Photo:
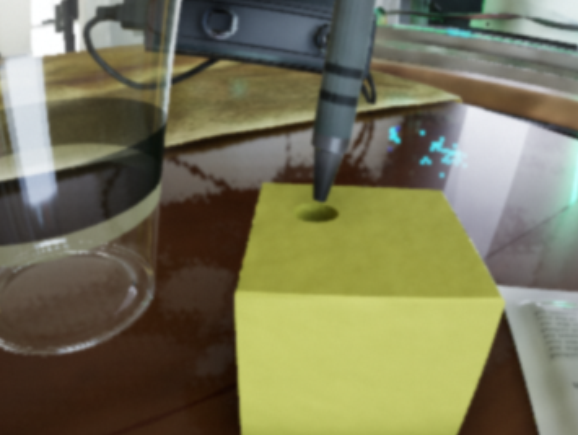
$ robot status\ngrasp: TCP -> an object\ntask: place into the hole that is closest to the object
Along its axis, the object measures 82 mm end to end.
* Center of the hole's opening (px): (315, 212)
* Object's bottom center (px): (319, 201)
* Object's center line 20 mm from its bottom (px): (336, 109)
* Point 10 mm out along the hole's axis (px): (317, 168)
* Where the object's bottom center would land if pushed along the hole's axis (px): (318, 208)
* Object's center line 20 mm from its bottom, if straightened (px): (323, 110)

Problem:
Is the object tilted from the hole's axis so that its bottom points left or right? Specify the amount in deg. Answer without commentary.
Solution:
8° left

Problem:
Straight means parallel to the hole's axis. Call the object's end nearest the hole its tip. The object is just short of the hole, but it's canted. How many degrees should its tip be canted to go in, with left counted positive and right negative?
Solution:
-8°

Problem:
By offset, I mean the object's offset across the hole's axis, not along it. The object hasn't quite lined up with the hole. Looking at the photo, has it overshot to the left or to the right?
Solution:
It has overshot to the right.

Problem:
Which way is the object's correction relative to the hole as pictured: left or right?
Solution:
Left

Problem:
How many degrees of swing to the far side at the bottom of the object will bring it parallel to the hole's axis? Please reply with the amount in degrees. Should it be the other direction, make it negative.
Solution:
+9

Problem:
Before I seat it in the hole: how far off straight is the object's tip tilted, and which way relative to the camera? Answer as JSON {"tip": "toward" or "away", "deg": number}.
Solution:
{"tip": "toward", "deg": 9}

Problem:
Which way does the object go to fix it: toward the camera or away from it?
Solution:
Toward the camera, 2 mm.

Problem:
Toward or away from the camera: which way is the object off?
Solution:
Away from the camera
